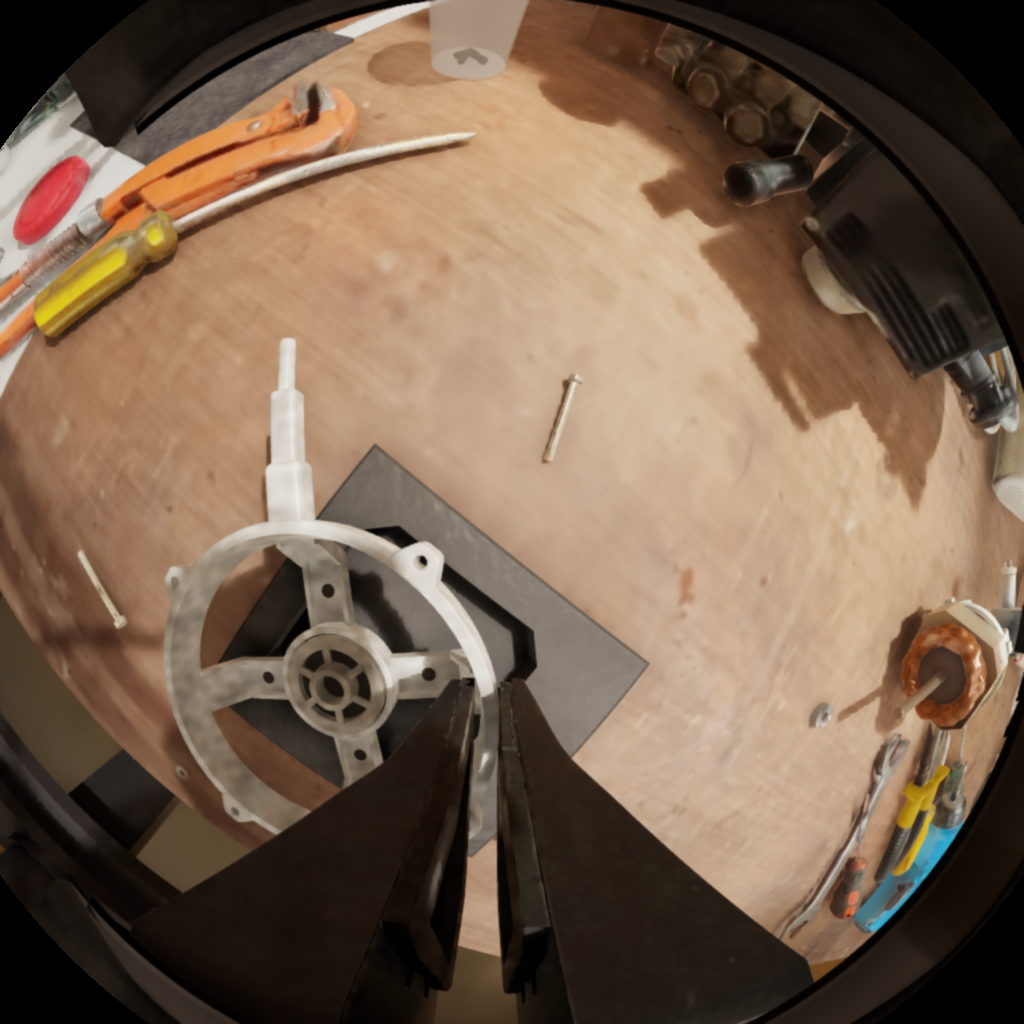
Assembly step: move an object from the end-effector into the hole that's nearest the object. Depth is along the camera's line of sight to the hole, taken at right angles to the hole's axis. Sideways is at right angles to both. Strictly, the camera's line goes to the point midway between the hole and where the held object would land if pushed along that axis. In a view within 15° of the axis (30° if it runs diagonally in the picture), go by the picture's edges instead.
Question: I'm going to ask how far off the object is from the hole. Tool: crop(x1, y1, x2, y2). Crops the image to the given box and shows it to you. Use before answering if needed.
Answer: crop(100, 420, 630, 950)
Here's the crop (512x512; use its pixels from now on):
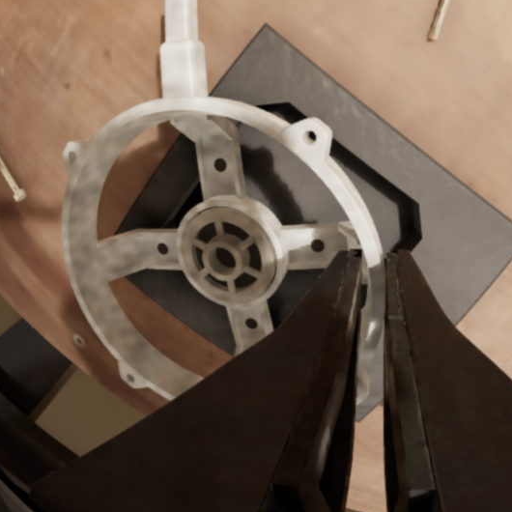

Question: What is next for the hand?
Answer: Swing the object's back end 8° right, pivoting on its leading end. Shift the object 13.5 mm right and 6.2 mm closer to the camera. Then slide it straight in.

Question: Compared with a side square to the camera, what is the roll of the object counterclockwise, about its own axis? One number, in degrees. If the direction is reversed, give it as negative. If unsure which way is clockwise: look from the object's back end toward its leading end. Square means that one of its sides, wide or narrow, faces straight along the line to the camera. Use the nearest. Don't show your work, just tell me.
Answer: 7

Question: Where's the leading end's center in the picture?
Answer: (237, 246)

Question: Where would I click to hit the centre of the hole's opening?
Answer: (288, 238)

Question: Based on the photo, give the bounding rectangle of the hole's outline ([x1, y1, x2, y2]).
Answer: [149, 84, 438, 360]

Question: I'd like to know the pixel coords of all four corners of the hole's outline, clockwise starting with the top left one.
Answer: (267, 84), (438, 218), (313, 360), (149, 246)

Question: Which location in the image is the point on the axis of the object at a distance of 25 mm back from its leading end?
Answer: (203, 278)

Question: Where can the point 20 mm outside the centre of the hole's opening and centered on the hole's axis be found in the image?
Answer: (282, 263)

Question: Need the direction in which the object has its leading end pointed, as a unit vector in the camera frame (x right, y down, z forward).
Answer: [-0.02, 0.03, 1.00]

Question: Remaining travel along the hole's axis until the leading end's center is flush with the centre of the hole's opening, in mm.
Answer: 7.6 mm

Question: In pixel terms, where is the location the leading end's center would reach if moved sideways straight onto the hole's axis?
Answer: (286, 247)

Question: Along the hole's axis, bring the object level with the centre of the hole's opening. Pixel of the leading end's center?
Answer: (242, 237)

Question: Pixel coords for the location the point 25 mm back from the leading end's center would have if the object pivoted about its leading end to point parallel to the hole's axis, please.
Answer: (217, 282)

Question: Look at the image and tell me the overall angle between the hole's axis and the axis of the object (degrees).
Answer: 8°
